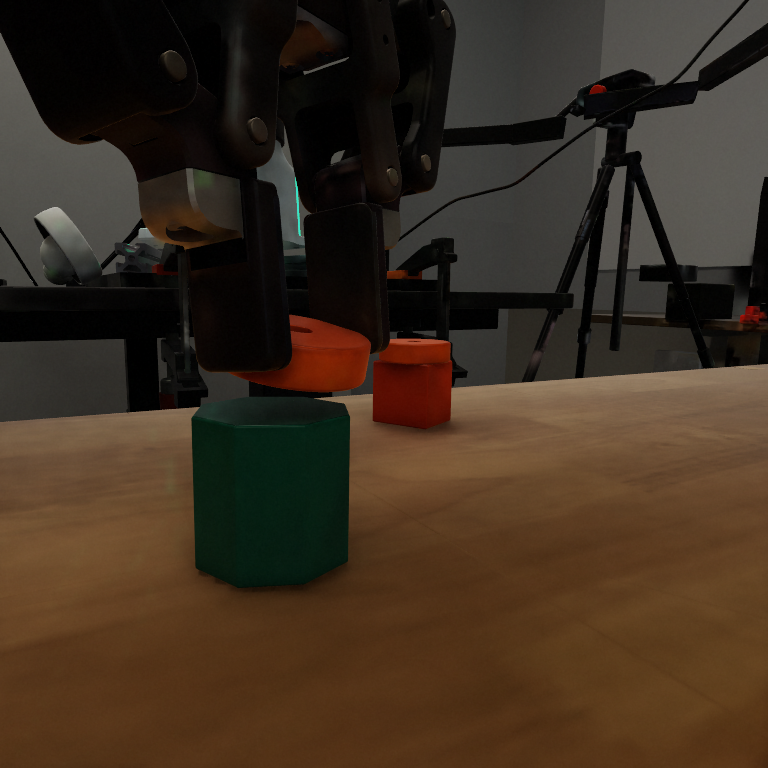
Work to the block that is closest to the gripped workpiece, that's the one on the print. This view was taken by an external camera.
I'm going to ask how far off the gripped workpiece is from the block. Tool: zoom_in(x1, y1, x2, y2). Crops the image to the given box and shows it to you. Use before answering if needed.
zoom_in(80, 210, 460, 590)
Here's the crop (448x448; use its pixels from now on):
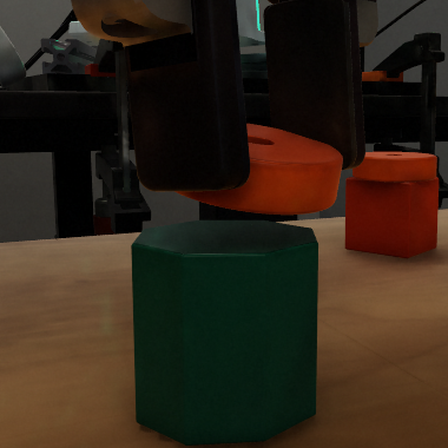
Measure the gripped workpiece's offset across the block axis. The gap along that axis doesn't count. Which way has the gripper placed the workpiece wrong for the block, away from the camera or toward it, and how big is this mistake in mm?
Toward the camera, 2.1 mm.
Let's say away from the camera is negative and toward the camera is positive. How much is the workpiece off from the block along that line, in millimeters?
+2.1 mm
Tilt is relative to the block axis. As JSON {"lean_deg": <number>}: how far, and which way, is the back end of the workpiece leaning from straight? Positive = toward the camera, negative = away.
{"lean_deg": 8}
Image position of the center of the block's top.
[227, 234]
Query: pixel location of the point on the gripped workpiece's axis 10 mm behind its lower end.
[254, 139]
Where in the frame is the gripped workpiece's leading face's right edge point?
[334, 199]
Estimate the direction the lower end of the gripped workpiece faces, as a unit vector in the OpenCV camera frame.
[-0.19, 0.95, 0.26]
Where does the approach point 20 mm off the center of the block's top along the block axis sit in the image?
[226, 139]
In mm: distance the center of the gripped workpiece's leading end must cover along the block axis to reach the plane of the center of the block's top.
10.4 mm
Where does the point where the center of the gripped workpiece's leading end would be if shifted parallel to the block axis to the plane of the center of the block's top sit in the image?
[247, 236]
